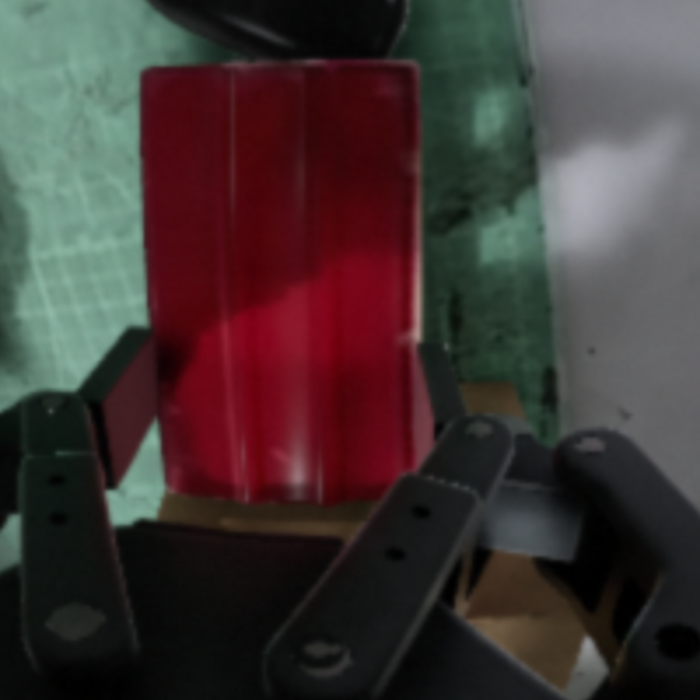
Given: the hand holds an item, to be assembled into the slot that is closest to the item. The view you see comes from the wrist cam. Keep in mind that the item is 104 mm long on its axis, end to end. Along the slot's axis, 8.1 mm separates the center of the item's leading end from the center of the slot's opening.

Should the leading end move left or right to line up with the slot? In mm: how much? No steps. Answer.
right, 14.0 mm

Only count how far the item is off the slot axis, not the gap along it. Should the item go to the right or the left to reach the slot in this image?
The right

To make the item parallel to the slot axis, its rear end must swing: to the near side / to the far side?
near side

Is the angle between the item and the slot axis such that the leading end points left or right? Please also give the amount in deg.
0°

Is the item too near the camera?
No

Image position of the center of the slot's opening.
(348, 533)

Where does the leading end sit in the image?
(289, 502)

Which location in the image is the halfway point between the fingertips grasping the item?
(286, 364)

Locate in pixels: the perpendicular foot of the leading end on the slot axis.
(347, 510)

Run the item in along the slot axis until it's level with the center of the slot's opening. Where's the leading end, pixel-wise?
(291, 525)
